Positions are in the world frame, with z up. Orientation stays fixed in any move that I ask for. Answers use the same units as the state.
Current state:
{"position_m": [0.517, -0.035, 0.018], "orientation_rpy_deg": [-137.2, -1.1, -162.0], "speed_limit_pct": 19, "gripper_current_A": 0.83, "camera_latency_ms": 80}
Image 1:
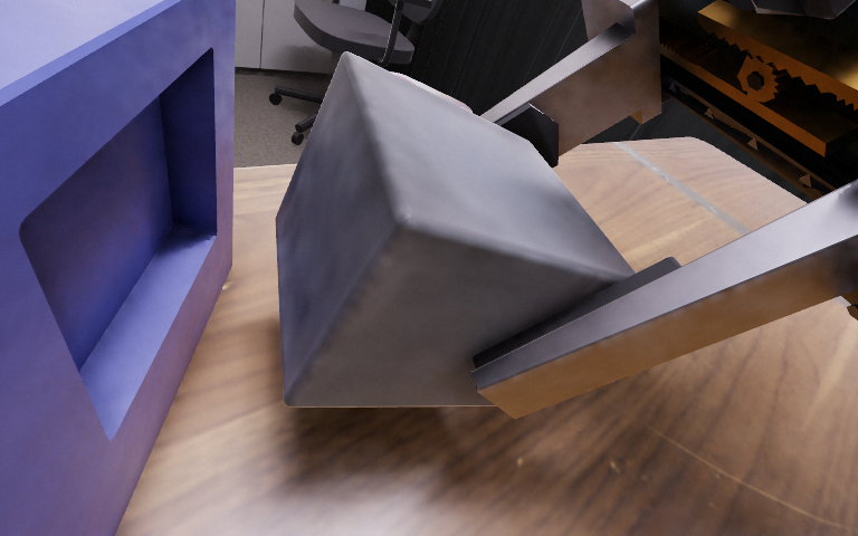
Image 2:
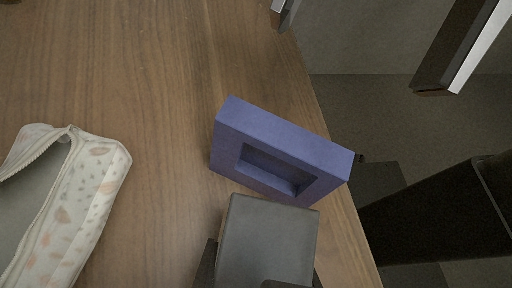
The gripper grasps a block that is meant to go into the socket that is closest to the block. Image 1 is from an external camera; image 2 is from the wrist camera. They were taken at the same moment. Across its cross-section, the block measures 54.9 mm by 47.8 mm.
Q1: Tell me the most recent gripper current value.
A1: 0.83 A
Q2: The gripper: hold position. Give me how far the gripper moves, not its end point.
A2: [0.000, 0.000, 0.000]
